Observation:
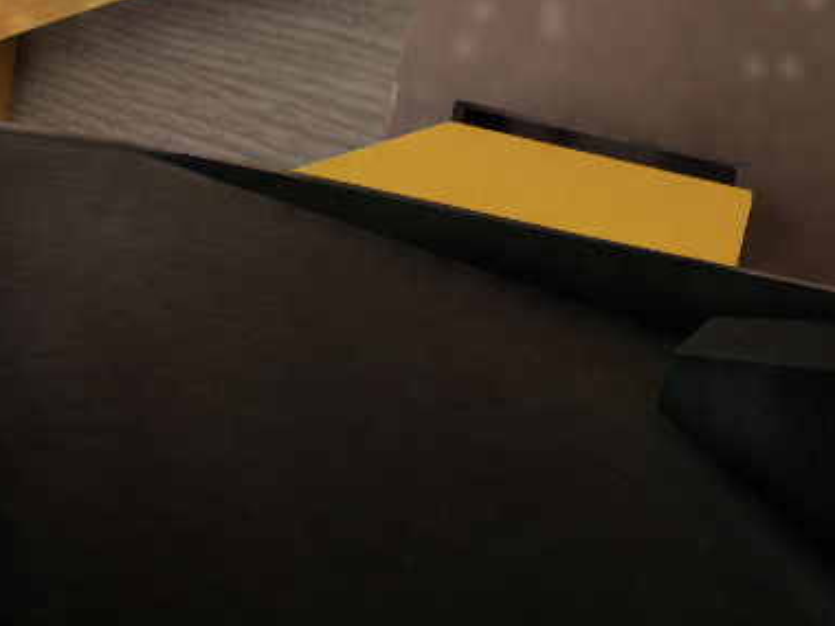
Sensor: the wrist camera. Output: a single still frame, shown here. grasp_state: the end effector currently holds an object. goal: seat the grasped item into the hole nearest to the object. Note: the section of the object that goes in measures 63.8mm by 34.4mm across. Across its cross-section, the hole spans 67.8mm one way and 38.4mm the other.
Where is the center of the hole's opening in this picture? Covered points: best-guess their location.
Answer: [550, 398]
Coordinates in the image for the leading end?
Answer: [544, 421]
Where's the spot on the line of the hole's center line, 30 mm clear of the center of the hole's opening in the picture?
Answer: [550, 455]
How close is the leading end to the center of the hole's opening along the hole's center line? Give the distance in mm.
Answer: Unclear when looking along the axis: probably 2 to 18 mm. A look from the side would settle it.
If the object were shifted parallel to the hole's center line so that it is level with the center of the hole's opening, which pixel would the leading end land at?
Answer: [544, 403]
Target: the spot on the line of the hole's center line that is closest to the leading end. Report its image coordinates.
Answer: [550, 415]
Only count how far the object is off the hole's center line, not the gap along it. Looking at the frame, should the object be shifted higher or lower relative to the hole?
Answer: Higher
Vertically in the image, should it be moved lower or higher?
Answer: Higher
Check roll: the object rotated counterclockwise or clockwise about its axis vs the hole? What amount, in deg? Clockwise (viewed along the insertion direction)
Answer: 0 degrees
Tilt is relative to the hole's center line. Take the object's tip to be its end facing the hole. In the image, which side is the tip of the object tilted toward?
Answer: Right
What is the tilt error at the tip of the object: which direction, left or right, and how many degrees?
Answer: Right, 12°
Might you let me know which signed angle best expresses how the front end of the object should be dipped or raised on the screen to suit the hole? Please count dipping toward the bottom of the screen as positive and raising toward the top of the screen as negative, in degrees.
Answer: +7°
